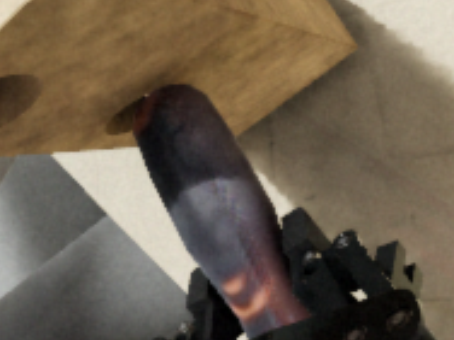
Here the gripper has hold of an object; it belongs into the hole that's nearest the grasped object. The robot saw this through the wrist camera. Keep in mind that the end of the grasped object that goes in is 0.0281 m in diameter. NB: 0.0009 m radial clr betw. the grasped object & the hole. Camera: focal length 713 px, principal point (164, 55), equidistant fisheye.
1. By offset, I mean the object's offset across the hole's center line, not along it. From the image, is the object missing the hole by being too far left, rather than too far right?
No

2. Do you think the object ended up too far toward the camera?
Yes
